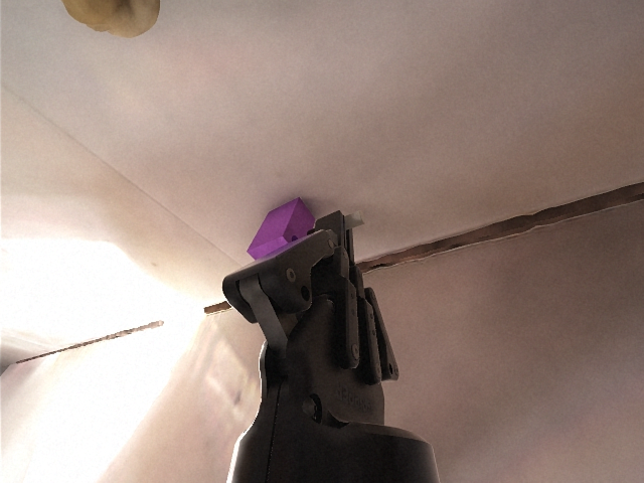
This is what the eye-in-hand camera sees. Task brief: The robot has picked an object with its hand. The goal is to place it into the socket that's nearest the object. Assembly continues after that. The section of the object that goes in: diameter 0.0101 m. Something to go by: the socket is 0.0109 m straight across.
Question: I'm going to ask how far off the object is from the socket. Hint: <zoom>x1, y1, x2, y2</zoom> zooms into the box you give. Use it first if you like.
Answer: <zoom>240, 180, 350, 290</zoom>
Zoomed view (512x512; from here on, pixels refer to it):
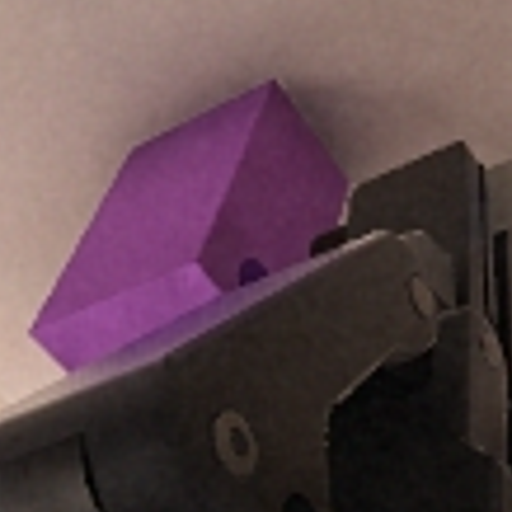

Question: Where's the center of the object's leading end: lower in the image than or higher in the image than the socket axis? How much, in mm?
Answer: 0.4 mm lower

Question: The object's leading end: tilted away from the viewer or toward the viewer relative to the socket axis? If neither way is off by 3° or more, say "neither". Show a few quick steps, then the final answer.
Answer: Leading end at (325, 263)
30 mm back along its center line: (482, 201)
If it were straight, that would be at (482, 201)
The difference has a component of 0.6 px away from the viewer
At about 2.27 px/mm, that's 0.6 / 2.27 = 0.3 mm
Its back end leans asin(0.3 / 30) = 1° that way, so its leading end points toward the viewer
Answer: neither
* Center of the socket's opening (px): (258, 287)
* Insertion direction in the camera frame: [-0.84, 0.31, 0.45]

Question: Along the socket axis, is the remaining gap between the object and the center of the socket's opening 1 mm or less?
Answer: No
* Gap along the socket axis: 16.0 mm
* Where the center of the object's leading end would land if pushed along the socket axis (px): (250, 293)
